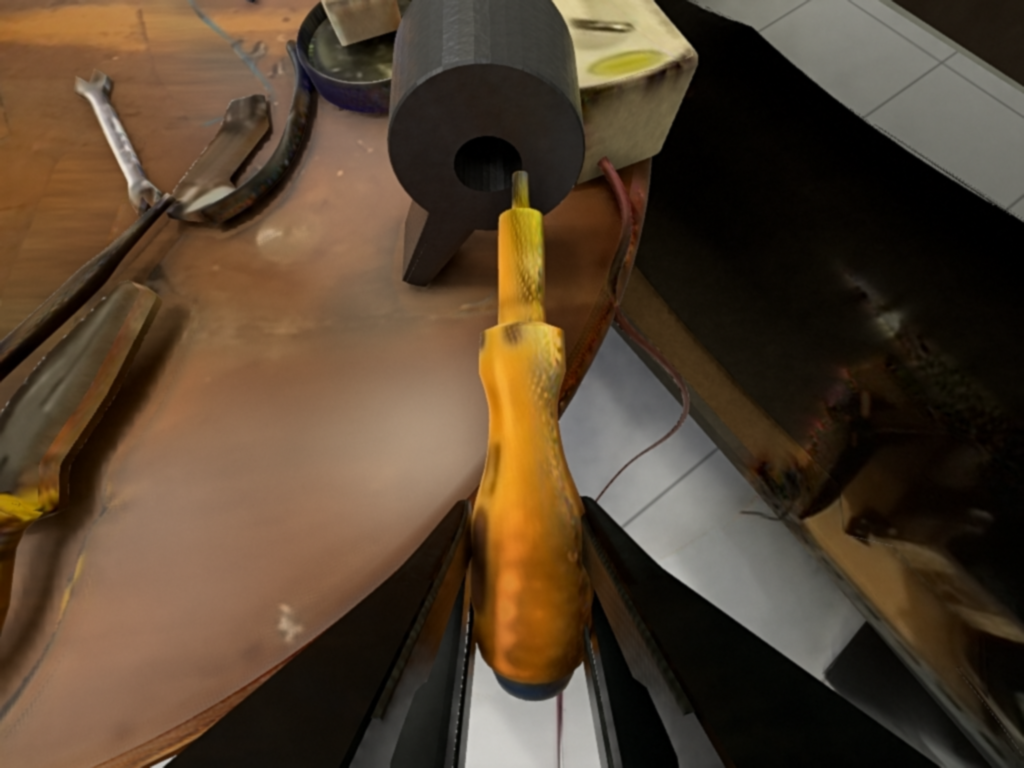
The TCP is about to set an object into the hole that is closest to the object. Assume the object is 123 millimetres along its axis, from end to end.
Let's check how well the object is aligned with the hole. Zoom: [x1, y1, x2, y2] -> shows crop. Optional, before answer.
[370, 70, 620, 320]
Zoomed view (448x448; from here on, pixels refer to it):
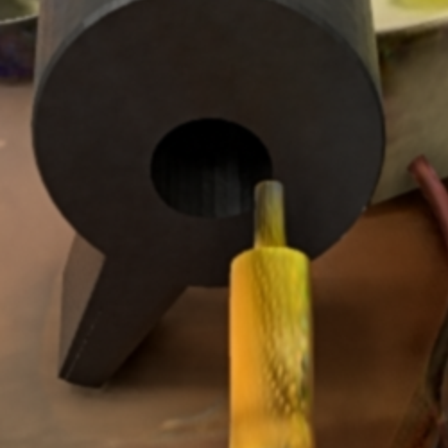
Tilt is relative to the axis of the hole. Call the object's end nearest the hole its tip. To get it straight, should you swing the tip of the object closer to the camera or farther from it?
farther
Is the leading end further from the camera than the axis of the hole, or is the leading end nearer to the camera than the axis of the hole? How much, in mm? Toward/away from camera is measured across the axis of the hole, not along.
nearer, 1 mm
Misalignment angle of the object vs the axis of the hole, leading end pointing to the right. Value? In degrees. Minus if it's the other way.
1
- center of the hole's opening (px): (211, 174)
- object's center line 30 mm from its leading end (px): (273, 399)
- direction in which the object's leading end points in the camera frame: [-0.02, -1.00, 0.03]
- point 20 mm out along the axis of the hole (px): (214, 293)
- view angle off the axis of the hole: 44 degrees
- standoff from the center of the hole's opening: 4 mm
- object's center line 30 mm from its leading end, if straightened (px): (279, 377)
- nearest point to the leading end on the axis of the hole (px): (212, 194)
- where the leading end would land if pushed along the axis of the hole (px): (268, 169)
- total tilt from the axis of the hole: 14 degrees
